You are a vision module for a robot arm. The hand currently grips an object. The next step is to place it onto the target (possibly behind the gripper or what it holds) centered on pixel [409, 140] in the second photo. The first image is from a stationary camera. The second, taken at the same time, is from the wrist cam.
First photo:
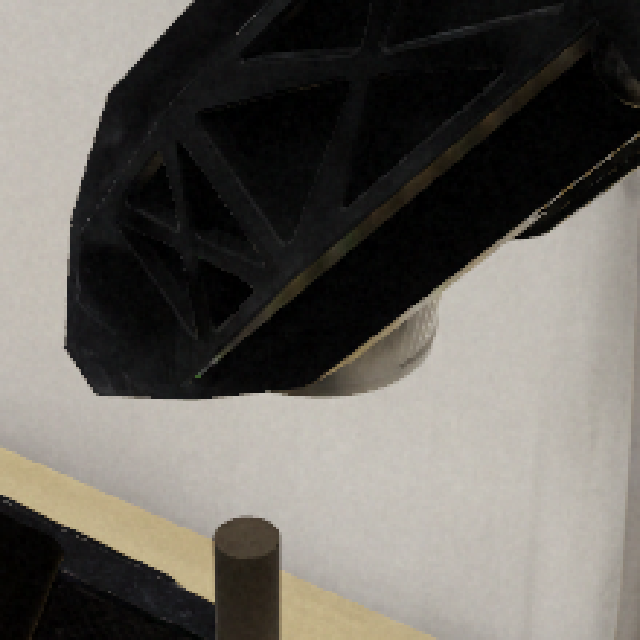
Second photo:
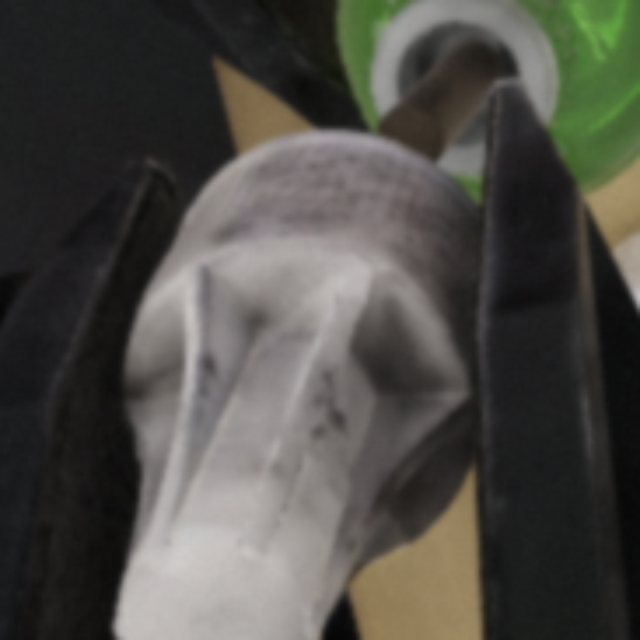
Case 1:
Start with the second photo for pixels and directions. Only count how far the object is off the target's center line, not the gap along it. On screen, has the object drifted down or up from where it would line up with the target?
Down

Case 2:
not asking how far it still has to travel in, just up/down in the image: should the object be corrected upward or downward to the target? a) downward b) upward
b

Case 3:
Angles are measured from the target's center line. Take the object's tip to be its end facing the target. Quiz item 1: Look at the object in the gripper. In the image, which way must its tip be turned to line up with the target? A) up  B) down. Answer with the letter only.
B

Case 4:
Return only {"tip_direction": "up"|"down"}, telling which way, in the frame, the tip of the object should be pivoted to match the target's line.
{"tip_direction": "down"}

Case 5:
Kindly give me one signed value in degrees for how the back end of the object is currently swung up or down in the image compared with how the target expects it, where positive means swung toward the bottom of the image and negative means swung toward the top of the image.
+7°

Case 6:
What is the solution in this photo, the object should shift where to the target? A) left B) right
A

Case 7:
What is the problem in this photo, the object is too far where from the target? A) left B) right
B

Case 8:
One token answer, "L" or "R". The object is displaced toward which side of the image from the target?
R

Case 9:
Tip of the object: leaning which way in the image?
Left

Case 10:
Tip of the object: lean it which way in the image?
Right

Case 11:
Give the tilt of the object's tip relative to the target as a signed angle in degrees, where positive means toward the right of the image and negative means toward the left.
-6°
